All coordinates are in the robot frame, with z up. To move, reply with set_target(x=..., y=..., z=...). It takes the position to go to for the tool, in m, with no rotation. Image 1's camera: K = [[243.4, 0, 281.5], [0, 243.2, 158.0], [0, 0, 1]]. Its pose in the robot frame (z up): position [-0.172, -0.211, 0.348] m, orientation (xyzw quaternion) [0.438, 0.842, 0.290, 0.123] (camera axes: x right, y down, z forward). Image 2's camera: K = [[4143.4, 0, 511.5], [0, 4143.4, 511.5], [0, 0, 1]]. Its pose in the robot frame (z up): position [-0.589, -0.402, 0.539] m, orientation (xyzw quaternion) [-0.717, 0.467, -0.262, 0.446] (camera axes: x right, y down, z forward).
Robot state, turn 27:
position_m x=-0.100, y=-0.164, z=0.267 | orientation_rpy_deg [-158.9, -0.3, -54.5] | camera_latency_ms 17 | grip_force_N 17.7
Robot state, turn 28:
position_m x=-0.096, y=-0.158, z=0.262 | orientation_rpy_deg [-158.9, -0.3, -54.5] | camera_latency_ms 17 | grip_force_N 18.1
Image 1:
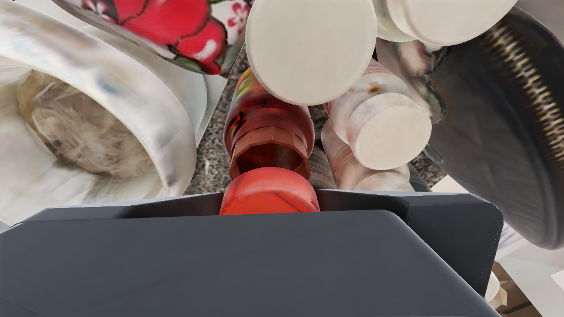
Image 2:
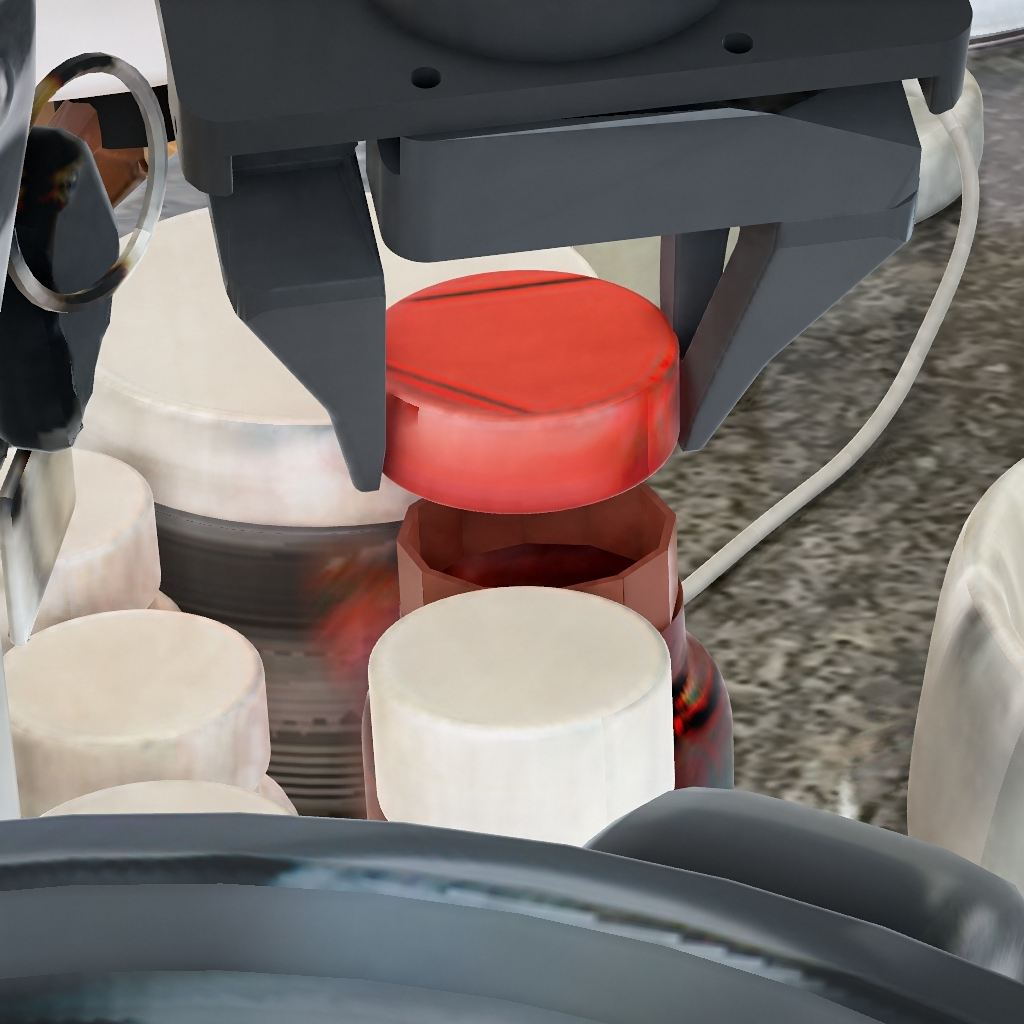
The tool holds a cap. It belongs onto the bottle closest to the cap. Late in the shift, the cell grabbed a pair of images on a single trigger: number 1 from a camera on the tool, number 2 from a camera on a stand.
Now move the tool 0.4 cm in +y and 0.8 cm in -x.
set_target(x=-0.104, y=-0.154, z=0.262)
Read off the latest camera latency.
17 ms
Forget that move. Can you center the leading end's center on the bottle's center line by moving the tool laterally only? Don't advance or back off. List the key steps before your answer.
Now at x=-0.096, y=-0.158, z=0.262
Move by x=-0.010, y=-0.006, z=0.000
x: -0.096 - 0.010 = -0.106
y: -0.158 - 0.006 = -0.164
z: 0.262 + 0.000 = 0.262
Final answer: set_target(x=-0.106, y=-0.164, z=0.262)
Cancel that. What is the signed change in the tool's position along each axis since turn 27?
x=0.004, y=0.006, z=-0.005
